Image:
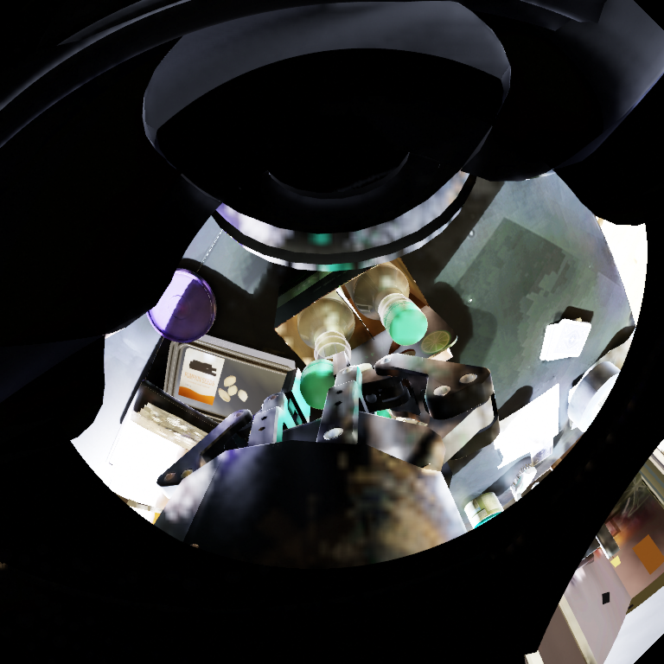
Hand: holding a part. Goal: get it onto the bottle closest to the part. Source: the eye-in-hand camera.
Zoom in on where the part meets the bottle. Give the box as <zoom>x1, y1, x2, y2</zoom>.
<zoom>260, 320, 360, 420</zoom>
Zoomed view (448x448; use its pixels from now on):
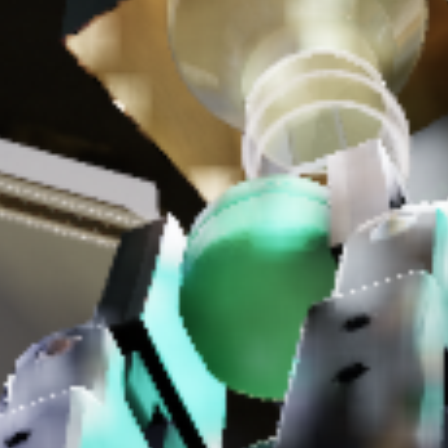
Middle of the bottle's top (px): (341, 213)
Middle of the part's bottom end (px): (278, 260)
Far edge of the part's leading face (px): (293, 340)
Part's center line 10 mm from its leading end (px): (278, 291)
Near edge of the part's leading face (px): (263, 175)
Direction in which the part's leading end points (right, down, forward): [-0.03, -0.27, 0.96]
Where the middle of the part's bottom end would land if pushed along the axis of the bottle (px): (273, 222)
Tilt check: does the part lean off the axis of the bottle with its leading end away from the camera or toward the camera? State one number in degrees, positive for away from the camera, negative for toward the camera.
11
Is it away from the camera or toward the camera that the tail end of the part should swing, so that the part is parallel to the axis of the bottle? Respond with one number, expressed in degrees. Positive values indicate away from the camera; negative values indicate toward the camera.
11
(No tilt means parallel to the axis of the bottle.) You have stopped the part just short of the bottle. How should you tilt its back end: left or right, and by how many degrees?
Right, 3°
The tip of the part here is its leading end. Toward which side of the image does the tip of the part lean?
Right
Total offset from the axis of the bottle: 9.7 mm
